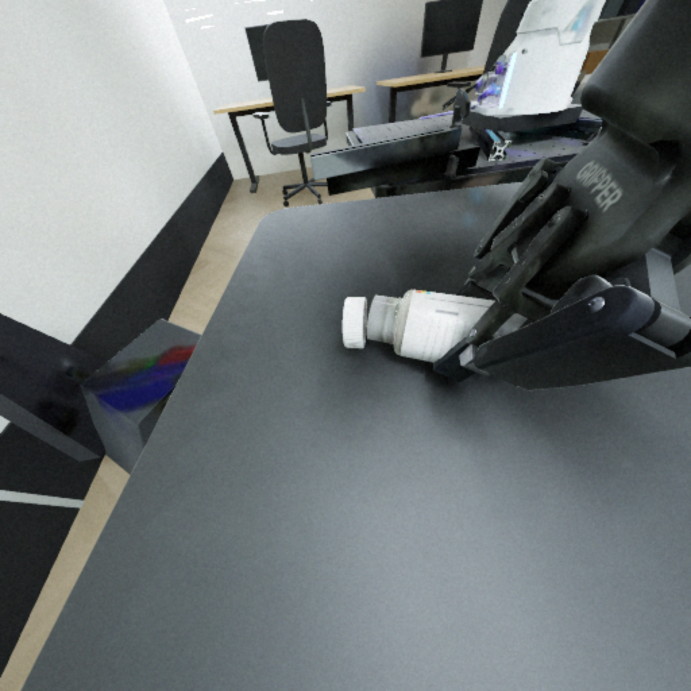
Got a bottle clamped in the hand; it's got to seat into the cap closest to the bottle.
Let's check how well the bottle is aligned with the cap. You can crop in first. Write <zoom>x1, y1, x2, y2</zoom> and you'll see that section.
<zoom>330, 230, 490, 390</zoom>
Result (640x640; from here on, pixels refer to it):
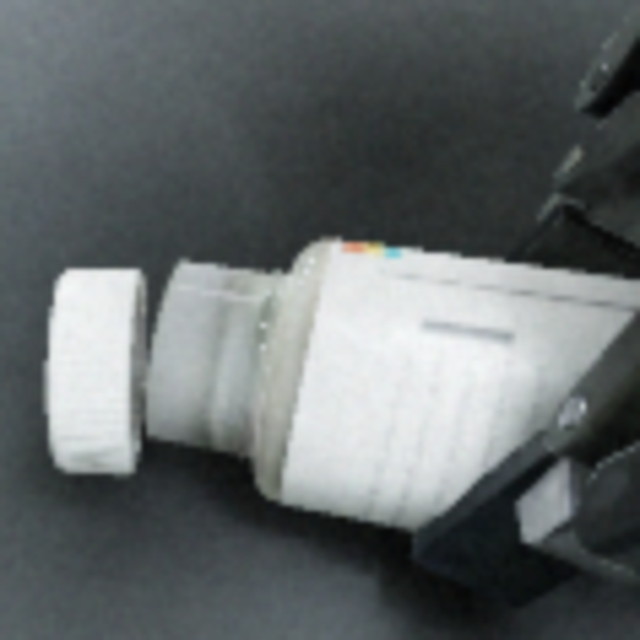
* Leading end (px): (167, 350)
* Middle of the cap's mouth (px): (137, 373)
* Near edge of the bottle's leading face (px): (152, 347)
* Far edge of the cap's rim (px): (143, 372)
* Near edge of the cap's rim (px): (129, 374)
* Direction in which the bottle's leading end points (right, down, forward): [-0.95, -0.20, 0.25]
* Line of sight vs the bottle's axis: 80.6°
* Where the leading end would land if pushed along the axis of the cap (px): (139, 349)
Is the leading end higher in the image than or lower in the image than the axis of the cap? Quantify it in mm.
Higher, 5 mm
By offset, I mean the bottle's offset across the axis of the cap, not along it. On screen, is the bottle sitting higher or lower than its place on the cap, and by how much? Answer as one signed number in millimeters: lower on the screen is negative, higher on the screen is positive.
+5 mm
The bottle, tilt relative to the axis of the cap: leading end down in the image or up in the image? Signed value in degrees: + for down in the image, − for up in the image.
-8.4
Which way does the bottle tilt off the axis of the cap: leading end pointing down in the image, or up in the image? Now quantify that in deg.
Up, 8.4°
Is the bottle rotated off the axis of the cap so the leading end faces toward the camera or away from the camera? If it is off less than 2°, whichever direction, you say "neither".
Away
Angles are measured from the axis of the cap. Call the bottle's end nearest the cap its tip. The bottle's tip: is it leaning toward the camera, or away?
away
